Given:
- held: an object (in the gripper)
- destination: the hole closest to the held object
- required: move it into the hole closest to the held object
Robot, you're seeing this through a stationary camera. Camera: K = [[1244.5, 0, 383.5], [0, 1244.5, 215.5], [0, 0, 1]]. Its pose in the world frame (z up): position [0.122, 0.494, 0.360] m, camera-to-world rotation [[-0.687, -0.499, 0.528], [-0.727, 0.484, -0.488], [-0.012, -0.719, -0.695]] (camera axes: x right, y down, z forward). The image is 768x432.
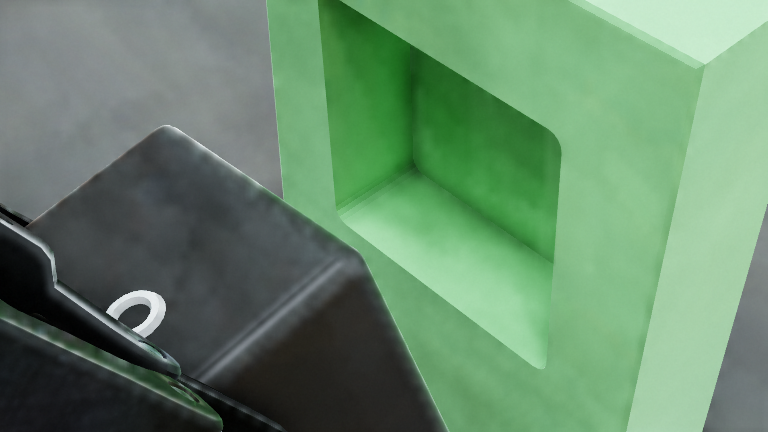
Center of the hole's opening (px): (432, 183)
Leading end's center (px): (318, 291)
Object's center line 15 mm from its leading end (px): (267, 334)
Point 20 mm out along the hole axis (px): (370, 225)
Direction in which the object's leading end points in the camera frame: [0.73, -0.61, 0.31]
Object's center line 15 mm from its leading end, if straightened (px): (266, 326)
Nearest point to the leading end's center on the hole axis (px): (307, 267)
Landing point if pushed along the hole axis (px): (442, 206)

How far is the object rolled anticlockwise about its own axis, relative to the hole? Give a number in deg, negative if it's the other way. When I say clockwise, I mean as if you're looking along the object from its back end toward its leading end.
11.2

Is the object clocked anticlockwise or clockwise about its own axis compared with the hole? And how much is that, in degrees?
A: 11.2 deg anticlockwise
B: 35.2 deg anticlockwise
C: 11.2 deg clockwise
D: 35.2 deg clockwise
A

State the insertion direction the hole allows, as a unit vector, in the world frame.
[0.00, -1.00, 0.00]

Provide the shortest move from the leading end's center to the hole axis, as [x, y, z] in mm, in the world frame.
[3.3, 0.0, 5.3]

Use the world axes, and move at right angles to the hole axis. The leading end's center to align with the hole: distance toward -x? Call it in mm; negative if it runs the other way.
-3

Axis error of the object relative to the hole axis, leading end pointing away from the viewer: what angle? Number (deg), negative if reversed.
-11.0

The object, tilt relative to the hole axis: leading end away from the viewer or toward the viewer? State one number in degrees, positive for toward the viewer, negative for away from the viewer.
11.0

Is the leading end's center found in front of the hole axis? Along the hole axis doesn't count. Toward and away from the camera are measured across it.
No

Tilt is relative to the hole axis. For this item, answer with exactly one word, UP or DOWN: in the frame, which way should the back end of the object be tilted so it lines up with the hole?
UP

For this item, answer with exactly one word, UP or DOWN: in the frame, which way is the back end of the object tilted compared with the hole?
DOWN
